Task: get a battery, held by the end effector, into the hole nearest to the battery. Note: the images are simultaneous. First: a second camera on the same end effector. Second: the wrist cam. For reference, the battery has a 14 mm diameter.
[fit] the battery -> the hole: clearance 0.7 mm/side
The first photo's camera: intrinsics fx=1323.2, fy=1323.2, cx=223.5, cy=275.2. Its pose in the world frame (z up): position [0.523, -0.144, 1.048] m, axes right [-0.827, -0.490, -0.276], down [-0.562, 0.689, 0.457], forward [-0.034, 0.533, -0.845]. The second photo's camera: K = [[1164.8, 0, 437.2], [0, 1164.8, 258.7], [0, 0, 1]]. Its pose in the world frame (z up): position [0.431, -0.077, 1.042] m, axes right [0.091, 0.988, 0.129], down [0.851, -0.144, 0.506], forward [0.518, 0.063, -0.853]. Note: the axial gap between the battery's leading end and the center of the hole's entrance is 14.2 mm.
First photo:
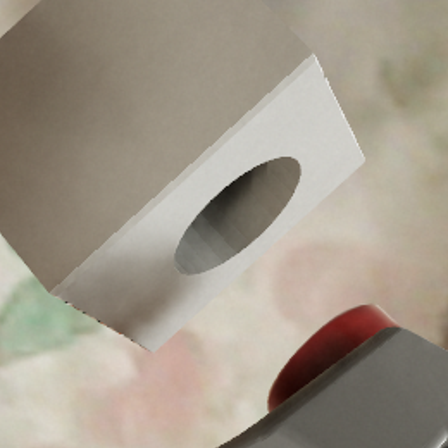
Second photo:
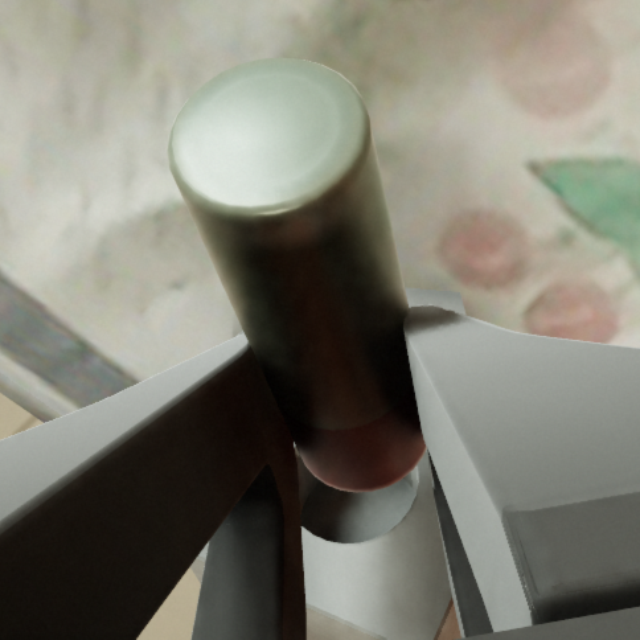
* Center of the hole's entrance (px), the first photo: (238, 217)
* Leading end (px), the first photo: (310, 347)
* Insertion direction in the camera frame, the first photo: [-0.62, -0.71, 0.34]
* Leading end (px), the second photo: (366, 435)
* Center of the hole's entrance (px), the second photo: (351, 477)
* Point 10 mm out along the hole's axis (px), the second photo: (342, 442)
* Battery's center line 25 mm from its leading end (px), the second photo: (326, 313)
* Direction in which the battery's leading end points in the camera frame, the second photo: [0.09, 0.54, 0.83]
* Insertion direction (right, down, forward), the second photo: [0.03, 0.54, 0.84]
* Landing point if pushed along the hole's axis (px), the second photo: (375, 486)
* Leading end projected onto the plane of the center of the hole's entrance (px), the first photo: (214, 239)
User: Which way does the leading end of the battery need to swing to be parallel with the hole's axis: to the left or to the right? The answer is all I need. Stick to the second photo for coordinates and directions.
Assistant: Left
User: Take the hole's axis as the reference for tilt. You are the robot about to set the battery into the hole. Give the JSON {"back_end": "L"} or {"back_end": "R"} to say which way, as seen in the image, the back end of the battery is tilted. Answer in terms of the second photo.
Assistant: {"back_end": "L"}
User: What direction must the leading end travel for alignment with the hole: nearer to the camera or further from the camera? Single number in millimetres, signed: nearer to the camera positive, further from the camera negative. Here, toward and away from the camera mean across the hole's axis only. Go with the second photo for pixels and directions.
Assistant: -1.7
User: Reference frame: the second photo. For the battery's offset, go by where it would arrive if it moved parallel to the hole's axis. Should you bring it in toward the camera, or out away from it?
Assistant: Out away from it
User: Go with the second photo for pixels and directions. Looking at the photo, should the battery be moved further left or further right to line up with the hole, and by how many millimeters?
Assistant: Further left, 2.6 mm
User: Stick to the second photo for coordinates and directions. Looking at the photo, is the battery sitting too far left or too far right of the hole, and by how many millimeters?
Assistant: Too far right, 2.6 mm
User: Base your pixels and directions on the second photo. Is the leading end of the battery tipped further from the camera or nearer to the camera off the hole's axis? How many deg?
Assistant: Nearer, 1 degree
